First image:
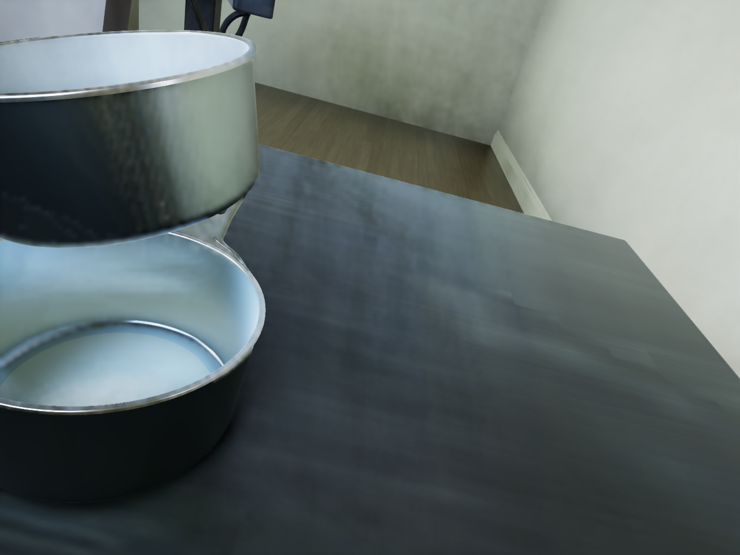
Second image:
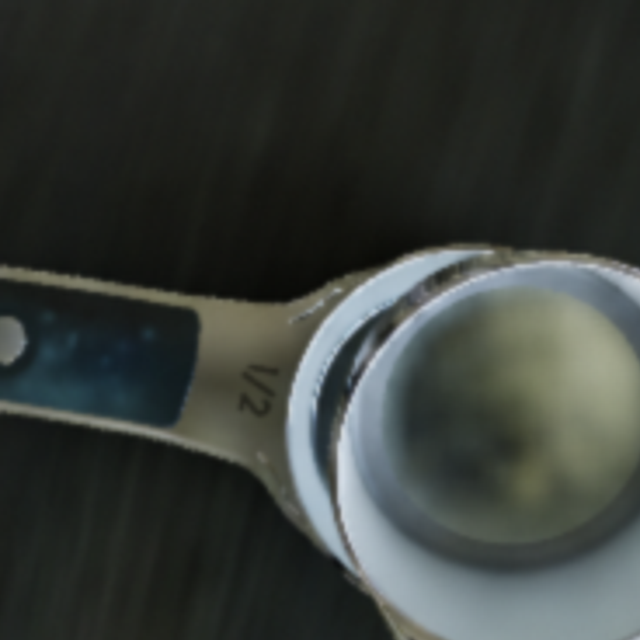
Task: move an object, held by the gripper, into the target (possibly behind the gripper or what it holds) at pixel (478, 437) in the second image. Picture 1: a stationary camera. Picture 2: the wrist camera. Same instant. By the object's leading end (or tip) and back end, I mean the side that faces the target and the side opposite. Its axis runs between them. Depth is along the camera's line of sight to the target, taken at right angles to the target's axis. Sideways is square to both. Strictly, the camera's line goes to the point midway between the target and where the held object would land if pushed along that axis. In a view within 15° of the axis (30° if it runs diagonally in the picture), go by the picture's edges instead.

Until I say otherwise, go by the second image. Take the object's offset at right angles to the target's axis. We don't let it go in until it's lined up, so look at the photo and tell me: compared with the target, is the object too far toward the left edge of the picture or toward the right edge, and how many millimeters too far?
Toward the right edge, 1.1 mm

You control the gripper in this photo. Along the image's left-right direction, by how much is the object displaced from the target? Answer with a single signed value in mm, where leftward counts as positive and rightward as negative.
-1.1 mm

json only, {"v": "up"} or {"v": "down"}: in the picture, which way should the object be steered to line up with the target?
{"v": "down"}

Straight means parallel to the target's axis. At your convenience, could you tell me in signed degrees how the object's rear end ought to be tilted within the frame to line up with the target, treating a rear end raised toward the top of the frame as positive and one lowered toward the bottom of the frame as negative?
+15°

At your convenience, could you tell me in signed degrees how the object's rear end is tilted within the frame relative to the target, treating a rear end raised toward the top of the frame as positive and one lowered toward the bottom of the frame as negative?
-15°
